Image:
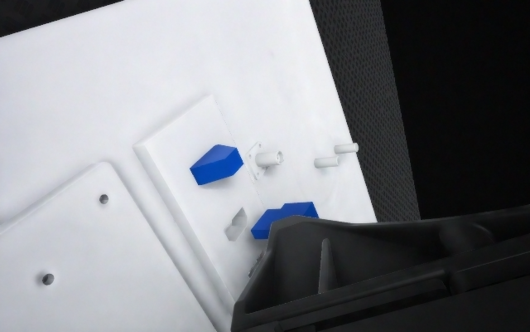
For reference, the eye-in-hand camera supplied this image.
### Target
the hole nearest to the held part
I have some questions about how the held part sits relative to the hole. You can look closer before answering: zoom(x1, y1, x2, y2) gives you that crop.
zoom(190, 170, 290, 270)
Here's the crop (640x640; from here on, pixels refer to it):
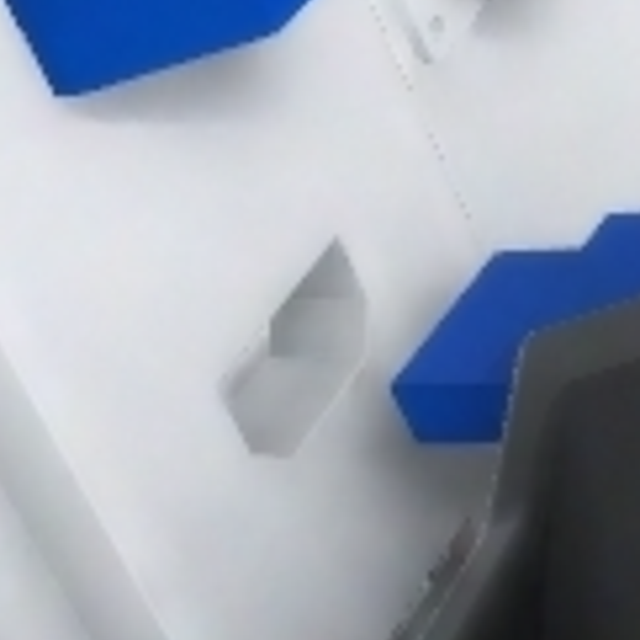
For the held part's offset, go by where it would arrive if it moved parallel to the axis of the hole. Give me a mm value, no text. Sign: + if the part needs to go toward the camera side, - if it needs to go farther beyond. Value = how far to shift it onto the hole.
5.5
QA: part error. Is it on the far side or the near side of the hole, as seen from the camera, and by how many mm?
Far side, 5.5 mm
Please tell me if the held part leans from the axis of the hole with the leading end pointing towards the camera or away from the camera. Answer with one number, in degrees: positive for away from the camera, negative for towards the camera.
3
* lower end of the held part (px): (465, 359)
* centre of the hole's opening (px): (306, 358)
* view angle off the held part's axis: 51 degrees
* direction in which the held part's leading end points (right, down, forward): [-0.78, 0.11, 0.61]
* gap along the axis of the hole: 11.6 mm
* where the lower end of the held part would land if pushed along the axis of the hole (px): (348, 357)
